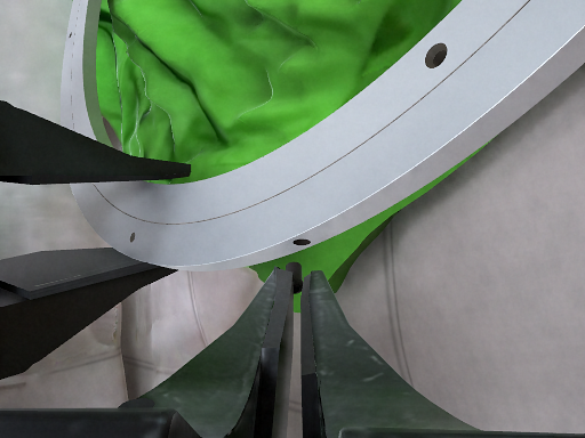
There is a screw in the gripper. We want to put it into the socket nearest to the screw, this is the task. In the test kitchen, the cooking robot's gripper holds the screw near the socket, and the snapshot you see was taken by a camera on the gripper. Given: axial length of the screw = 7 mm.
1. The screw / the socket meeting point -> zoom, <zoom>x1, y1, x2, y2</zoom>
<zoom>240, 210, 360, 330</zoom>
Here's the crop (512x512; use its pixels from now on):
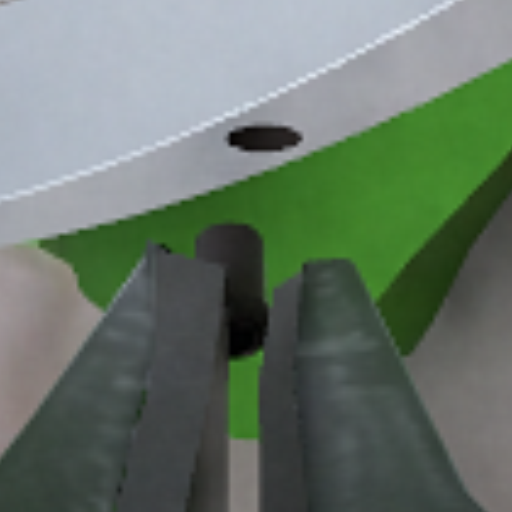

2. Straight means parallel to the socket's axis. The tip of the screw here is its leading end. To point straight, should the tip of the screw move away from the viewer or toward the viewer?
toward

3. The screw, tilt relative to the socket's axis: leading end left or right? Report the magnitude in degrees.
left, 1°

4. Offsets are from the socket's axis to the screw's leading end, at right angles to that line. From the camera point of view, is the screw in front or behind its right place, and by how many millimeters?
Behind, 5.3 mm

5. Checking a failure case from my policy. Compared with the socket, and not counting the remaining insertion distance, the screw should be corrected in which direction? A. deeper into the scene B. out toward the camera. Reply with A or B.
B

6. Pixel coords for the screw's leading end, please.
(229, 244)

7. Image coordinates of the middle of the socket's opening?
(263, 138)

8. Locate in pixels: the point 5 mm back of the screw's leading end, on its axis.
(231, 310)

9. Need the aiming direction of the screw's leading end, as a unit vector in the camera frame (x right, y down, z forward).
[-0.02, -0.73, 0.69]

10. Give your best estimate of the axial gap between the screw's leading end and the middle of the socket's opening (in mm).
4.7 mm

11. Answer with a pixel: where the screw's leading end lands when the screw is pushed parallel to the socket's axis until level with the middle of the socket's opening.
(228, 171)

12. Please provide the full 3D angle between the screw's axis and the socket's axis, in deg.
20°

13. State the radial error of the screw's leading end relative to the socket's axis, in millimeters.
5.7 mm
